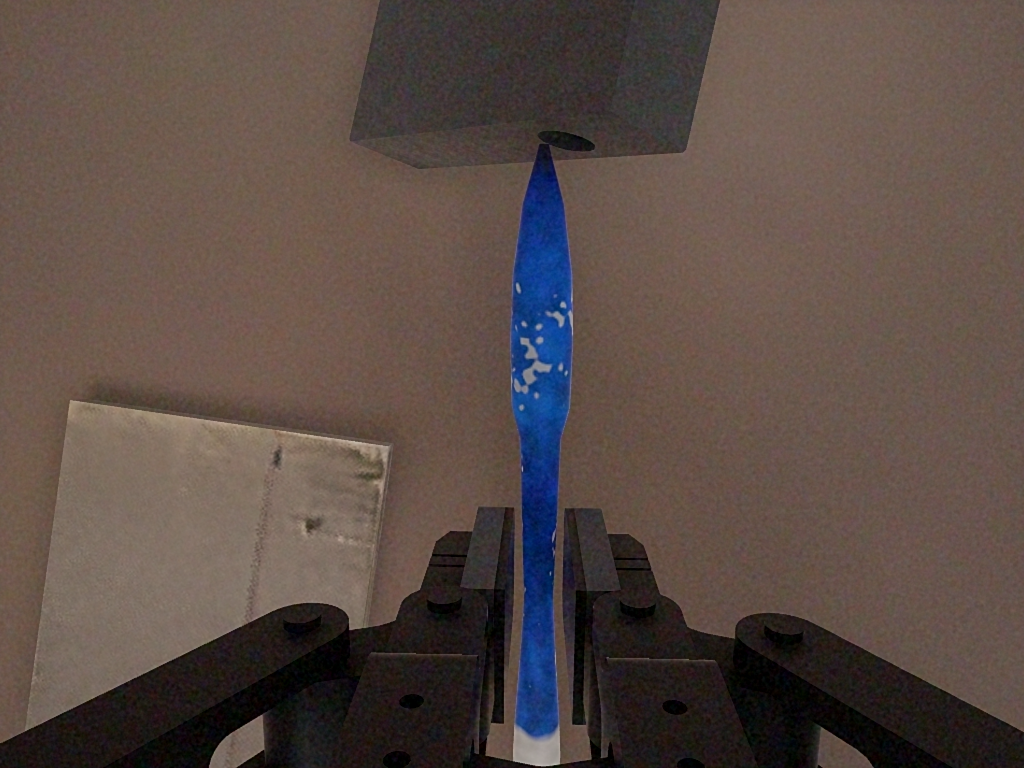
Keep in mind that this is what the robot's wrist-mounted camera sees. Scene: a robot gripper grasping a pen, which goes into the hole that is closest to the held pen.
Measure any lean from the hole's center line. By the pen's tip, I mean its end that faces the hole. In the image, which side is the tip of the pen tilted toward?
Left

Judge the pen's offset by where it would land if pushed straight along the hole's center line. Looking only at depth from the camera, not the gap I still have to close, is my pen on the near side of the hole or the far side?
It's on the near side.

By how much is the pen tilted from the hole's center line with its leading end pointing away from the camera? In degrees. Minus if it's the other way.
-13

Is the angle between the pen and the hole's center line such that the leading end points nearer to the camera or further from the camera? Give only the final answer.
Nearer

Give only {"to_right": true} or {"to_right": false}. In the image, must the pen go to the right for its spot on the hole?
{"to_right": true}

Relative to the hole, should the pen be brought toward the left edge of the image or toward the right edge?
It should be brought toward the right edge.
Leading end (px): (544, 143)
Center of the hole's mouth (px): (566, 141)
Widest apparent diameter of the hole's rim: 59 px
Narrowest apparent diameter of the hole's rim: 17 px
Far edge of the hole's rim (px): (564, 149)
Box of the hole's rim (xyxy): [537, 130, 595, 151]
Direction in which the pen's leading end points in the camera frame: [0.01, -0.97, -0.24]
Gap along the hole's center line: 1.7 mm
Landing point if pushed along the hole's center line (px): (546, 133)
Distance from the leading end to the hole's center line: 4.1 mm
